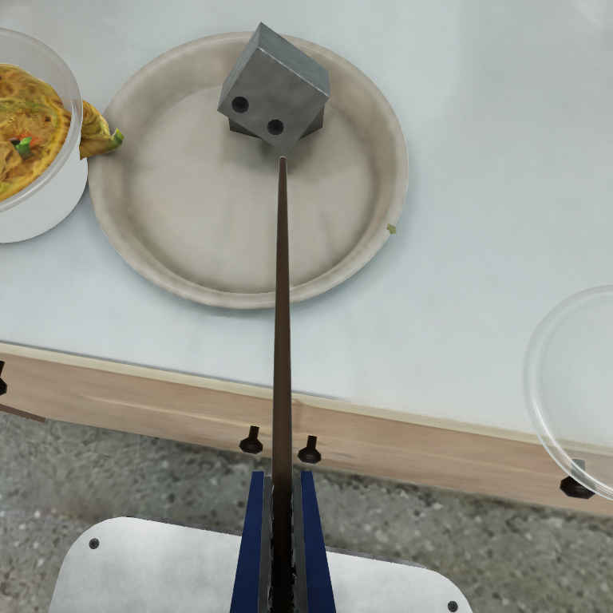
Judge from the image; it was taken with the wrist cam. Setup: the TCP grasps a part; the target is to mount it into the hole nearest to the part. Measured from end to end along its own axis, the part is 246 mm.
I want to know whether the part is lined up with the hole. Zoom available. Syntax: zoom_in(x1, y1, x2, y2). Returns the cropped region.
zoom_in(220, 70, 330, 180)
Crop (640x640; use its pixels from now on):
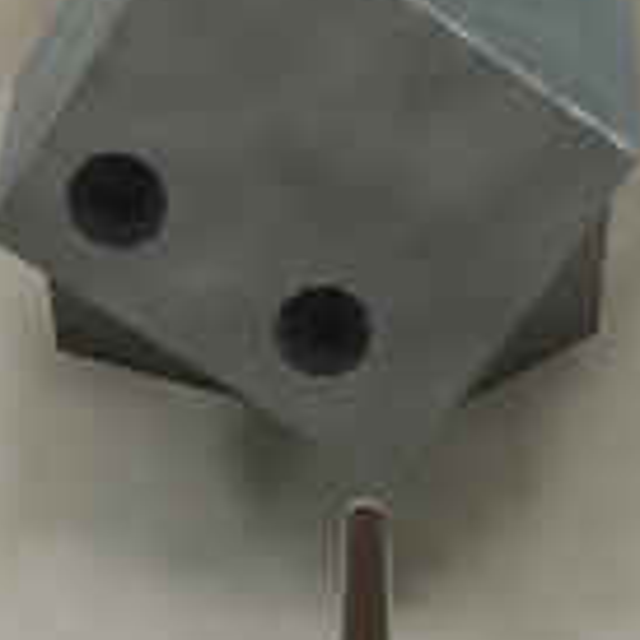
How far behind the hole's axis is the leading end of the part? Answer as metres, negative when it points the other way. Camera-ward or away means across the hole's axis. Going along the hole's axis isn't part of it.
0.0003
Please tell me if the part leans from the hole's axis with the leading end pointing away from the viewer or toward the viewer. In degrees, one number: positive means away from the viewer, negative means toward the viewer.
-6.6
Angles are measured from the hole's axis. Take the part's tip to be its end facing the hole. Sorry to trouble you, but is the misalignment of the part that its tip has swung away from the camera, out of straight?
No
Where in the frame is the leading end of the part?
[365, 513]
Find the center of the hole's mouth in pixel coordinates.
[323, 331]
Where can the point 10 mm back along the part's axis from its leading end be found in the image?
[365, 584]
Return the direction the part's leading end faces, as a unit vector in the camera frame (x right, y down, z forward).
[-0.02, -0.79, 0.61]
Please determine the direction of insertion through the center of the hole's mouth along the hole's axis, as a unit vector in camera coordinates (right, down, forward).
[-0.01, -0.71, 0.70]
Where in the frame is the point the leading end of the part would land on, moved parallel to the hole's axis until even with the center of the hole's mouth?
[371, 337]
